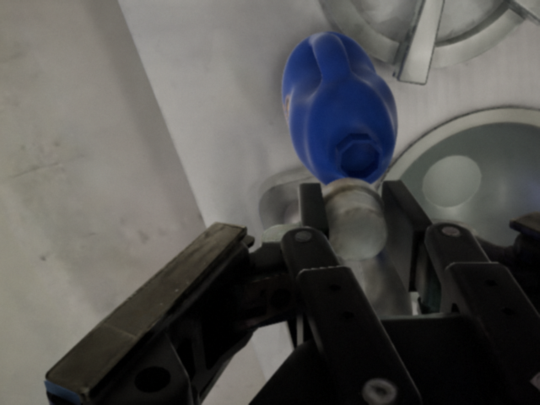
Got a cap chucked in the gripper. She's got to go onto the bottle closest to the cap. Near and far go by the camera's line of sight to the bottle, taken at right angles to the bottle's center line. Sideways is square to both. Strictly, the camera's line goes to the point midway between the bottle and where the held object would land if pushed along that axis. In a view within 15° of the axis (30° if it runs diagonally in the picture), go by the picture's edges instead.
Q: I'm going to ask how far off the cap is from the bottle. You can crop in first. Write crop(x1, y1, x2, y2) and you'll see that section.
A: crop(250, 90, 450, 290)
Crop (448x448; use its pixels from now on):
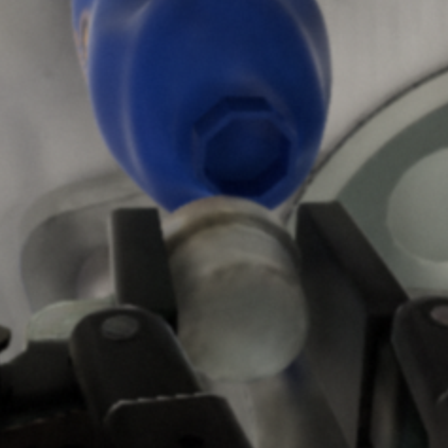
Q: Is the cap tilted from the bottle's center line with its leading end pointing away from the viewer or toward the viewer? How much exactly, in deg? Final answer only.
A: 8 deg away
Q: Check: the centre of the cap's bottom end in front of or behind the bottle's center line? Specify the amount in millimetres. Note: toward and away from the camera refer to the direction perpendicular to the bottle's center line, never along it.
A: 1 mm behind
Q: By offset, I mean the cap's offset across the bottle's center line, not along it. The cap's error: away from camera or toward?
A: Away from the camera.
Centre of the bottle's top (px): (247, 158)
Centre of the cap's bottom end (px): (218, 267)
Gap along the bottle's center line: 31 mm
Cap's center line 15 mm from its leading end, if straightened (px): (235, 314)
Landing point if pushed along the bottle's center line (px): (190, 188)
